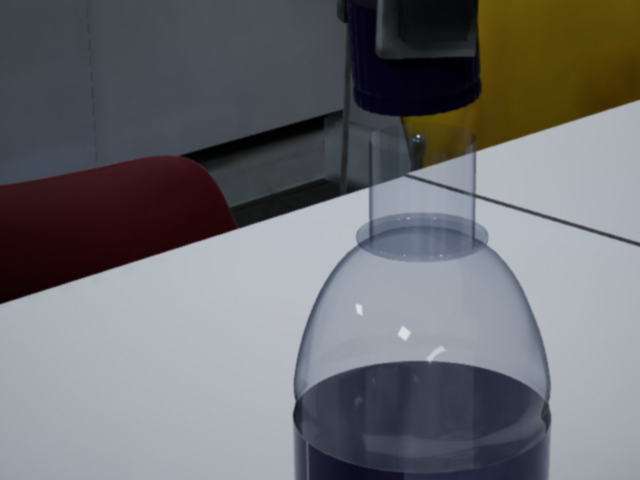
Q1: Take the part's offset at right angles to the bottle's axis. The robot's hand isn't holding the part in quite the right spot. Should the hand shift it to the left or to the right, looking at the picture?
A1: It should shift it to the right.
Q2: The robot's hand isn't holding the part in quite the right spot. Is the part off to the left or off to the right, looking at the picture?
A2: It's off to the left.
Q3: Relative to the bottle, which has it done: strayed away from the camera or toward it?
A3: away
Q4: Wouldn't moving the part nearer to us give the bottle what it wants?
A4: Yes
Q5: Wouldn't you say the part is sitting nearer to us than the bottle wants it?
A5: No
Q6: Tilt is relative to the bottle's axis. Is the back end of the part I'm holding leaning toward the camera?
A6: Yes.
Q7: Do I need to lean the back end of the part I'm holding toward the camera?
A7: No.
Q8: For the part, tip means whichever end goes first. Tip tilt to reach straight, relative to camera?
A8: 3° toward the camera.
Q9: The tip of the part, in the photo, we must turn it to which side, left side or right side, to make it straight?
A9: left
